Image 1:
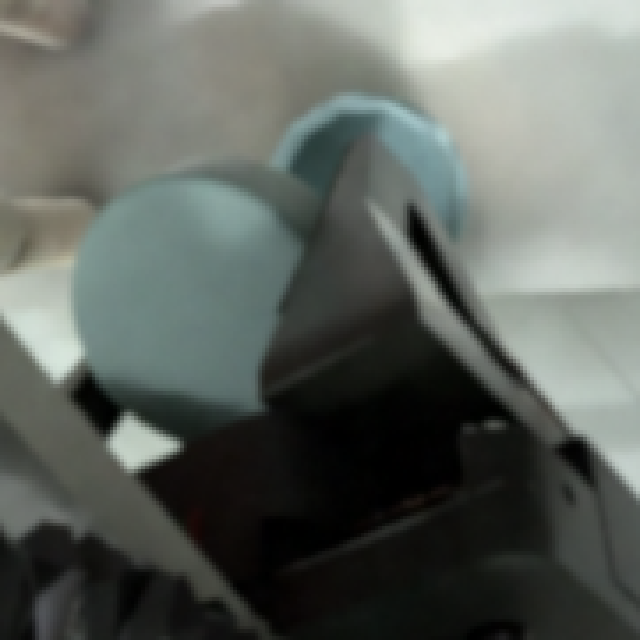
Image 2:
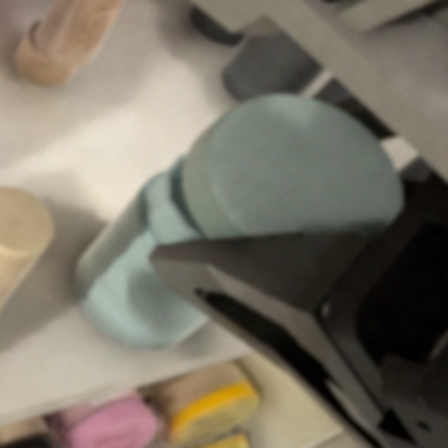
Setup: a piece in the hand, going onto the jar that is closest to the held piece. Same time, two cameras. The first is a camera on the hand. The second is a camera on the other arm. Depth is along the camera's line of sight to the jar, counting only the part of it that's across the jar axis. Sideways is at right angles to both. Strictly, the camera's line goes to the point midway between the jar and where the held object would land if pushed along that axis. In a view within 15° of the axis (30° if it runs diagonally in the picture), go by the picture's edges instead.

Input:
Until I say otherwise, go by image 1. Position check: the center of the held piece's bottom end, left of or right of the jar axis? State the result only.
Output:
left
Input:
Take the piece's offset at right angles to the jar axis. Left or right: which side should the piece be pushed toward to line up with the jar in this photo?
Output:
right
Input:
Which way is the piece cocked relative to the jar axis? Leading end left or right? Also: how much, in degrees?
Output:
10.2° right
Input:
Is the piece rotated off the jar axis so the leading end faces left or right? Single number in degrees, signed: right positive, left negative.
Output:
10.2
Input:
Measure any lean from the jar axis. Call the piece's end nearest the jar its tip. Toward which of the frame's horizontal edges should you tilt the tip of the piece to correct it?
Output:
Toward the bottom edge
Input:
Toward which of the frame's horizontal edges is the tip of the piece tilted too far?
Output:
Toward the top edge
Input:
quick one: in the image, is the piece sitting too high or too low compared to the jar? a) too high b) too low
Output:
b
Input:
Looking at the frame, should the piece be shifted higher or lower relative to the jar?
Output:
Higher
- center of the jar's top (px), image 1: [360, 195]
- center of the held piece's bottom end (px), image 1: [235, 287]
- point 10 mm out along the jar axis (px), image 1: [355, 196]
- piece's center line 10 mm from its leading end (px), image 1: [210, 307]
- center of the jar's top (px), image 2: [227, 202]
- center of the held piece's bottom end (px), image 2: [270, 193]
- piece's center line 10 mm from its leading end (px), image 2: [291, 182]
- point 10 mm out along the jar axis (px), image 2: [245, 184]
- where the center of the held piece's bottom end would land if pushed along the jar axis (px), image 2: [204, 254]
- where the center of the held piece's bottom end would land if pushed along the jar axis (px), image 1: [272, 270]
